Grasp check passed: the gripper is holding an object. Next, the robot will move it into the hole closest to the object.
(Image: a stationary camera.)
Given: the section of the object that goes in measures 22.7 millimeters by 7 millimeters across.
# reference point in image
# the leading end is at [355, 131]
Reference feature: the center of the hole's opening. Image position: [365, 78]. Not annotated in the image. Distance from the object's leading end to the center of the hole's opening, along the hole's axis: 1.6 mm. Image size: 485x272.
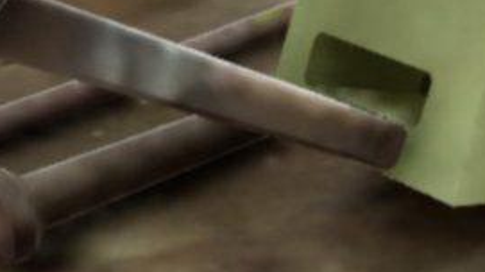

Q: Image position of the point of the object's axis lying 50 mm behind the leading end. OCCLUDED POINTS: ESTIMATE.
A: [40, 29]
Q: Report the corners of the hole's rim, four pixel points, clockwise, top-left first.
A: [316, 30], [433, 74], [417, 130], [301, 82]
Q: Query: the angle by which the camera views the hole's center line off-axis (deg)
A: 39 degrees
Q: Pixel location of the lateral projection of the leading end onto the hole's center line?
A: [358, 77]
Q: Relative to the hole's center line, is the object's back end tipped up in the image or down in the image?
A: up
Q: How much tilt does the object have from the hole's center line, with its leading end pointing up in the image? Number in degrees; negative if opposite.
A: -12
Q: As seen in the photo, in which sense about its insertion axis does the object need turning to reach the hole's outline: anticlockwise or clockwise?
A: clockwise
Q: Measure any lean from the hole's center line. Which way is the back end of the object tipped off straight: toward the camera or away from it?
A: The back end is tipped away from the camera.
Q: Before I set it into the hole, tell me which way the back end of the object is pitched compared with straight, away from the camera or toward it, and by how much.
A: Away from the camera by 8°
